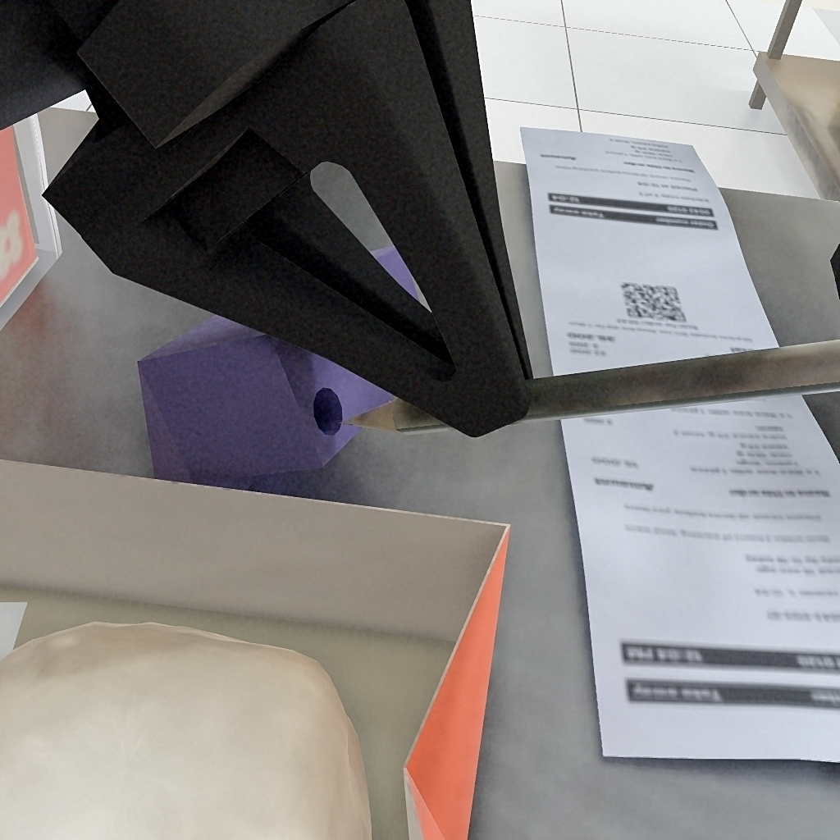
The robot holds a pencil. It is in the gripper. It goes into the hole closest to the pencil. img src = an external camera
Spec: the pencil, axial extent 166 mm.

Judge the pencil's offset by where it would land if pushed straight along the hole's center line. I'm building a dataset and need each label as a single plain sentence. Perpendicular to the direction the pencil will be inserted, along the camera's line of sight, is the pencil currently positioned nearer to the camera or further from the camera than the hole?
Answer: It is positioned further from the camera.
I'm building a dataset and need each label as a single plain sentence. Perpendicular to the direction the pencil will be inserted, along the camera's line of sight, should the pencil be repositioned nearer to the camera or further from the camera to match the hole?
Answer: It should be repositioned nearer to the camera.
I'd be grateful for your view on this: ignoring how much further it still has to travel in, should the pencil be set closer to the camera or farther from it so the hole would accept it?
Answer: closer
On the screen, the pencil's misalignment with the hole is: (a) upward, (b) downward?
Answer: (b) downward
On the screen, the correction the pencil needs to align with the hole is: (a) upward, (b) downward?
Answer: (a) upward
